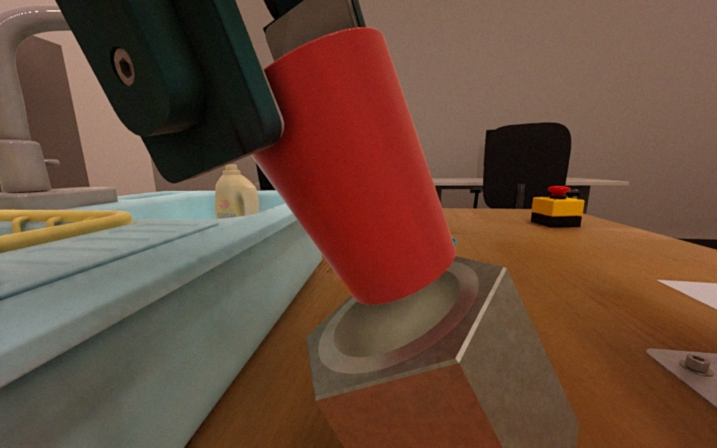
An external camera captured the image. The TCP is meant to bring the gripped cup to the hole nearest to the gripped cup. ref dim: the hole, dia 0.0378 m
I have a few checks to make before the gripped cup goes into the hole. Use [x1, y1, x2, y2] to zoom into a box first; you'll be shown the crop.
[230, 0, 650, 420]
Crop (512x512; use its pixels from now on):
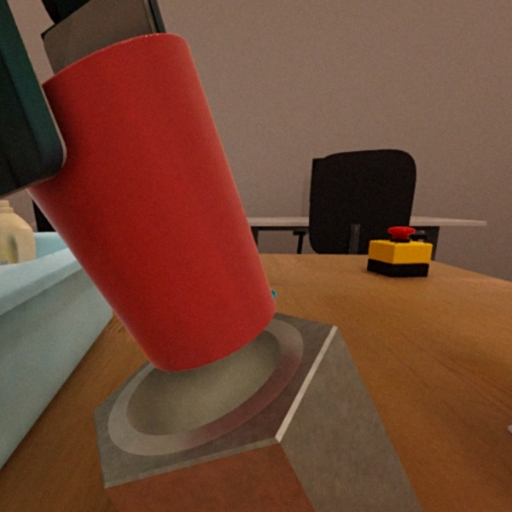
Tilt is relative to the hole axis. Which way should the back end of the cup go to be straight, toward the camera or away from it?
Away from the camera, by 2.8°.
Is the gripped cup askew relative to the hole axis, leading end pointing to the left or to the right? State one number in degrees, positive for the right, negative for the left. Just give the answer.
-0.1
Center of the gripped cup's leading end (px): (209, 328)
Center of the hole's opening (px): (199, 373)
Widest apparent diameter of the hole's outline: 170 px
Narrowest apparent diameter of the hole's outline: 78 px
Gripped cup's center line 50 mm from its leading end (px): (102, 121)
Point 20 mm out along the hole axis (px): (158, 297)
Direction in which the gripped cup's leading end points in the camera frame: [0.46, 0.87, 0.18]
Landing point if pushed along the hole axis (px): (224, 356)
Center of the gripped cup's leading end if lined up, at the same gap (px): (184, 344)
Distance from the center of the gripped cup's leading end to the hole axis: 7 mm
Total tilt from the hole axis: 2.8°
